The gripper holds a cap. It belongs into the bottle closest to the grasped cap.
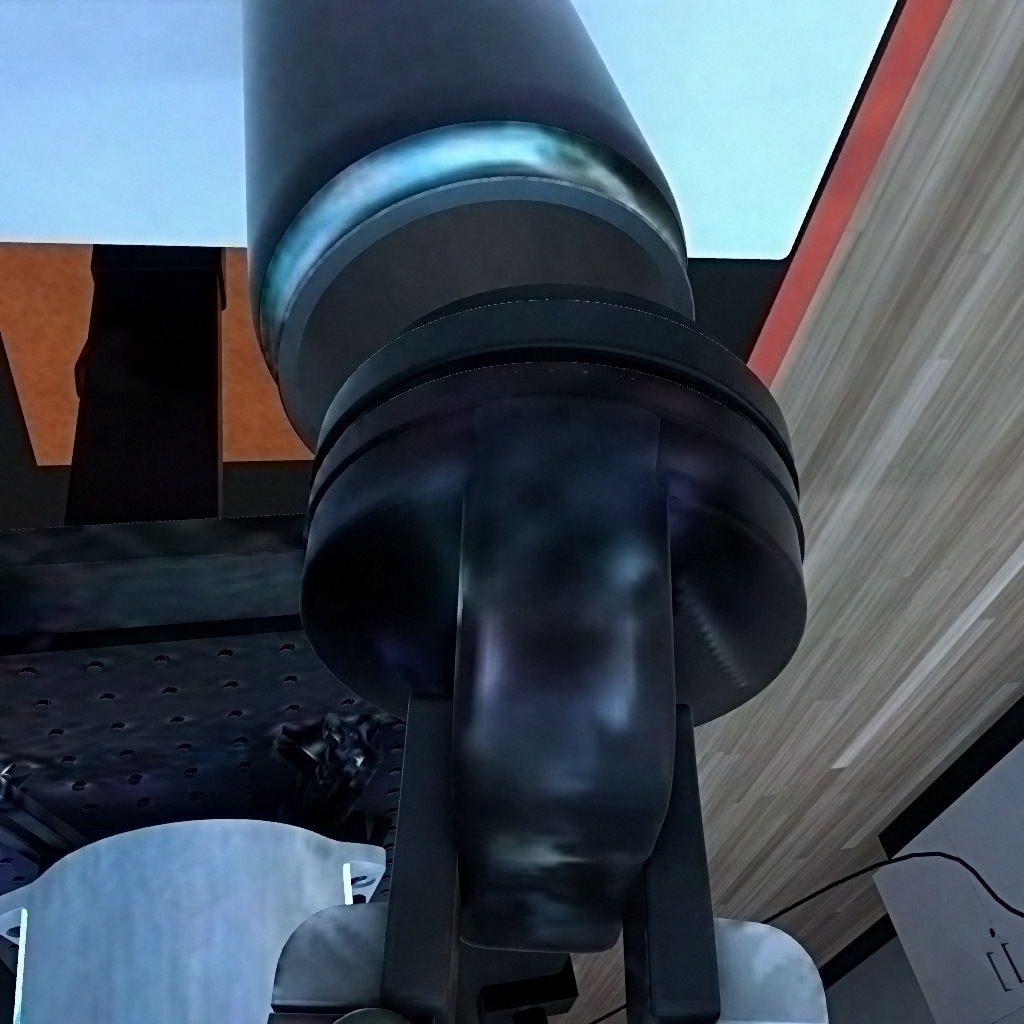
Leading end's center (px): [552, 449]
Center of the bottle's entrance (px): [491, 369]
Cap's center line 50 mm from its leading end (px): [549, 715]
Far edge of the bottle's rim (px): [527, 487]
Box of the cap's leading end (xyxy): [349, 283, 759, 568]
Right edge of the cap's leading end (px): [760, 425]
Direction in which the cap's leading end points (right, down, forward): [0.04, -0.77, 0.63]
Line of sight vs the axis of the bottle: 43 degrees
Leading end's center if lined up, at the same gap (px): [514, 455]
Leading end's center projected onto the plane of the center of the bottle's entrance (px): [527, 364]
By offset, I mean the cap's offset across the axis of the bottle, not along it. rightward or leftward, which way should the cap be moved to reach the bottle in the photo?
leftward
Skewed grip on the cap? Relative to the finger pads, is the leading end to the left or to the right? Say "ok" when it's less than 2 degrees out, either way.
ok
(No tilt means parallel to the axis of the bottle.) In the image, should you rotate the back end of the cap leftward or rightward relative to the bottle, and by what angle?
Rightward, 13°
